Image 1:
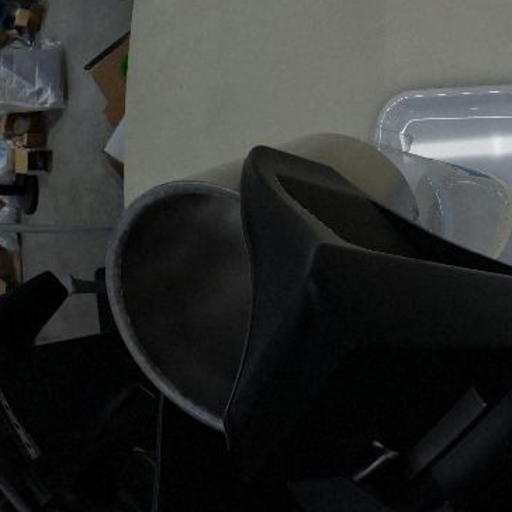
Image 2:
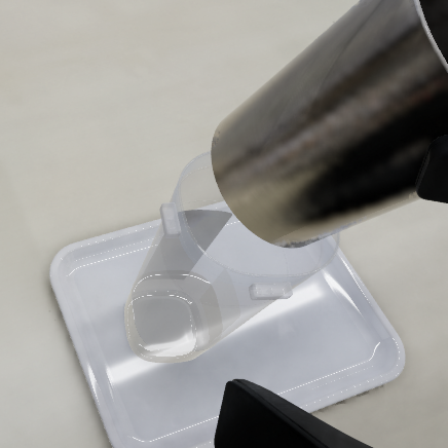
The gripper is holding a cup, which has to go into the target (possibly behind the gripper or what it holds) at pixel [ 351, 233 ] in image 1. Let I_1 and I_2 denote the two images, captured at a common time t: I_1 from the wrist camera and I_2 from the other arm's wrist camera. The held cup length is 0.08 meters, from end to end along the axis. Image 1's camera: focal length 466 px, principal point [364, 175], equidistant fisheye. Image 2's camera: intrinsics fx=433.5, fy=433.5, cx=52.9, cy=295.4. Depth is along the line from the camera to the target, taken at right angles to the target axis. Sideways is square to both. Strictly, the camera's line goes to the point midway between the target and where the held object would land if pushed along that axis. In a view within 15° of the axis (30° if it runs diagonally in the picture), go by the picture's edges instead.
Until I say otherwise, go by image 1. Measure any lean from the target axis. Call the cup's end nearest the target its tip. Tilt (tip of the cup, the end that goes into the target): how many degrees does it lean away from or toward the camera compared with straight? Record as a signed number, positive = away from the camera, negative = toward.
12°

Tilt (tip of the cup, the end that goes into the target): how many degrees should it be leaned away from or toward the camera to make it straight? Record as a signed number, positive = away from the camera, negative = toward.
-12°

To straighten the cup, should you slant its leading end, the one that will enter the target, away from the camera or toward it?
toward

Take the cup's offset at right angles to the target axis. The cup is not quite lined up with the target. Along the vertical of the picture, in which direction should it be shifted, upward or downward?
Downward

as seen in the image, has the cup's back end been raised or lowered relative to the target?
it's been lowered.

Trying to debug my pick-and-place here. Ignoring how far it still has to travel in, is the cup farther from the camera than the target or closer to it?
Closer

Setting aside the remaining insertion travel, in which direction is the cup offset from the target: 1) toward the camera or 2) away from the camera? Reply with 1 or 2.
1
